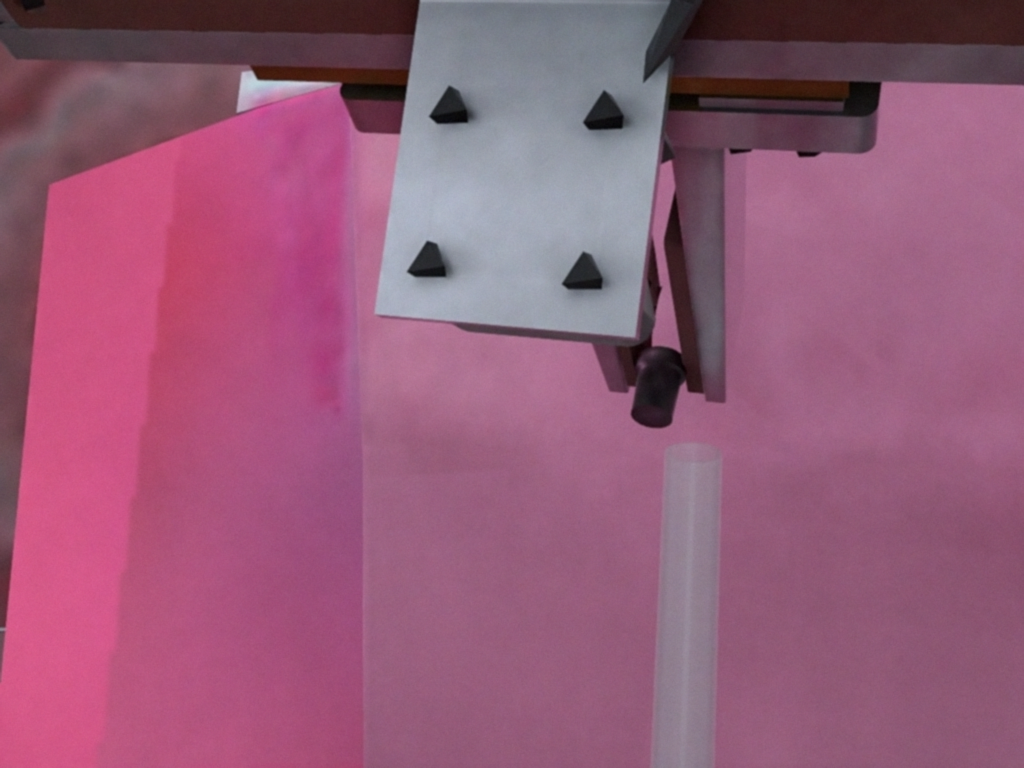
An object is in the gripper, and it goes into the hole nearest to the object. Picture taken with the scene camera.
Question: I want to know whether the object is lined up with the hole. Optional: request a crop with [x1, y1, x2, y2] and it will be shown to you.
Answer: [570, 240, 810, 480]
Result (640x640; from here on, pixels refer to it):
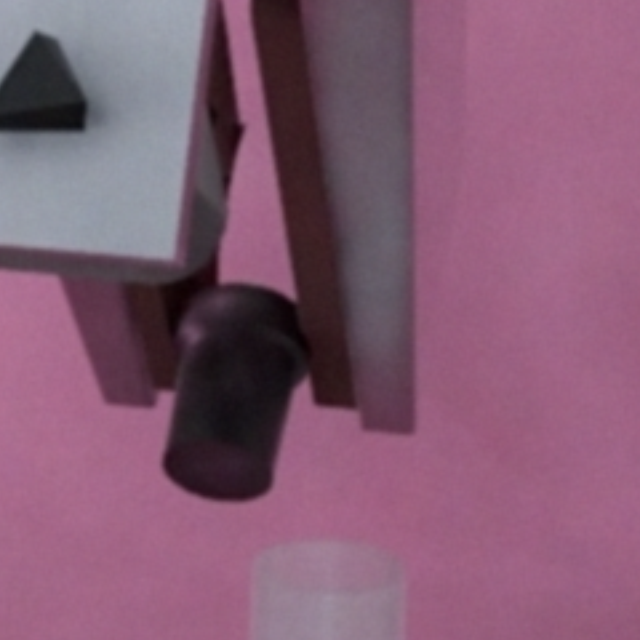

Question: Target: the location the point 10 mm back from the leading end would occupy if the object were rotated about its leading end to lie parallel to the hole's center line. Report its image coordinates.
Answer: (224,323)

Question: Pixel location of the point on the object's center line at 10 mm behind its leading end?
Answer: (244,339)

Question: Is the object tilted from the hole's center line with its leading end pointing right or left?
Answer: Left

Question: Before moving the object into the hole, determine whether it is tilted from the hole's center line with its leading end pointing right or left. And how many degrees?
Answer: Left, 7°

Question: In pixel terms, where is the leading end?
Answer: (217,471)

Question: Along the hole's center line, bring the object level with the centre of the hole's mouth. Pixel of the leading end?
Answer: (214,524)

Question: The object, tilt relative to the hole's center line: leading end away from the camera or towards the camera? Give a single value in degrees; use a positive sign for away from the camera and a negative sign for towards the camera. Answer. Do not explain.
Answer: -10

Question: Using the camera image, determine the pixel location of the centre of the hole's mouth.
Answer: (328,568)

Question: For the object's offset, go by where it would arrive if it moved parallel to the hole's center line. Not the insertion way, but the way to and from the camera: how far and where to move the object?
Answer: 6.8 mm farther from the camera

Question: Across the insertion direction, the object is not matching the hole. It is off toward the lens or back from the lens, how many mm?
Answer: Toward the lens, 6.8 mm.

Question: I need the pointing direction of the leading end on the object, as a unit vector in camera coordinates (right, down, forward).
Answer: [-0.23, 0.82, -0.52]

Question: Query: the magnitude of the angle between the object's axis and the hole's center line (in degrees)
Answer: 12°
